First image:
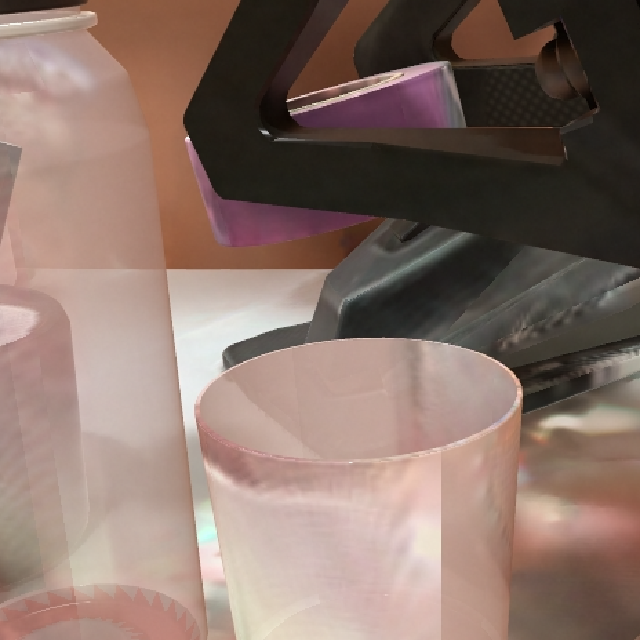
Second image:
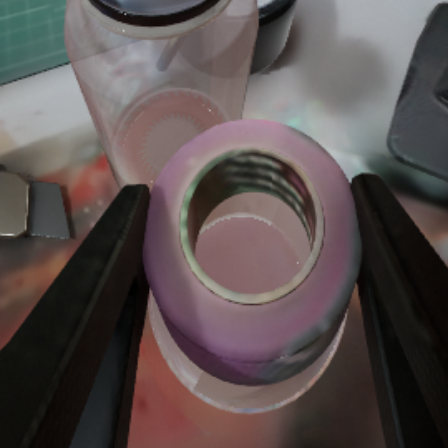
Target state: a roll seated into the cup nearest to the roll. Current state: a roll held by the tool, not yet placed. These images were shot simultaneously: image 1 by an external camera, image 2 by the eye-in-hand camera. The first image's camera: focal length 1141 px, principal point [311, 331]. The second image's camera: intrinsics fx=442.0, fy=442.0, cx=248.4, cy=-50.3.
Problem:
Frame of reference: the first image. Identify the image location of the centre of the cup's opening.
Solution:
[357, 392]

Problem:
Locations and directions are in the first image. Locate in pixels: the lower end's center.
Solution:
[345, 204]

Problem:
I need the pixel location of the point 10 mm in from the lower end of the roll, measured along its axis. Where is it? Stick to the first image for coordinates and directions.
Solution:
[328, 142]

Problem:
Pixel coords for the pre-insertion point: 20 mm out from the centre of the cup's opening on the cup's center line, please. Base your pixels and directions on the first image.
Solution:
[350, 278]

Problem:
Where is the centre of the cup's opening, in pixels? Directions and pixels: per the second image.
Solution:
[249, 269]

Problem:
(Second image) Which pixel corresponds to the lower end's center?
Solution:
[252, 251]

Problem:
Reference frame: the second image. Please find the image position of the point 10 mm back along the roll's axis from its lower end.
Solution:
[252, 231]

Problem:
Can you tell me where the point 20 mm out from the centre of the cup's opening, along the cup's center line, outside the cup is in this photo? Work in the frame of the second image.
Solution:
[253, 257]

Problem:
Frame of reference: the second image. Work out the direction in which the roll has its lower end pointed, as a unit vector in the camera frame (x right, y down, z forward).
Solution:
[0.02, 0.81, 0.59]

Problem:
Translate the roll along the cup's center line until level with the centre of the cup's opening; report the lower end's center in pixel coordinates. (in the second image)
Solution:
[245, 271]

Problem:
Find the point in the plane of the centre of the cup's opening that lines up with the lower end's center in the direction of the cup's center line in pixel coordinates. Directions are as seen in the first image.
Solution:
[356, 394]

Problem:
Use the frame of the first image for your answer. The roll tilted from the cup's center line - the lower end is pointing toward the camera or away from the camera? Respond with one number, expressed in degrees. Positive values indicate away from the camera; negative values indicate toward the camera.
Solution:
-4

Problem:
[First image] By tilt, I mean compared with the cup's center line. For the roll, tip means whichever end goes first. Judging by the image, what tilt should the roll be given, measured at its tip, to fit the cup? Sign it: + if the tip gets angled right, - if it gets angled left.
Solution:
-12°

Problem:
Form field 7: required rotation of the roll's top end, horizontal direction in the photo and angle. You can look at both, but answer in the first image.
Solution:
Right, 12°

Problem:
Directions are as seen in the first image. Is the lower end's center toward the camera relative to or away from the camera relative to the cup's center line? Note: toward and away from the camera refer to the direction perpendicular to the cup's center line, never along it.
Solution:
toward

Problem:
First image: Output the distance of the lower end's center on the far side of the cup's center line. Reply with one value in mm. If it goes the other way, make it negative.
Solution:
-1.1
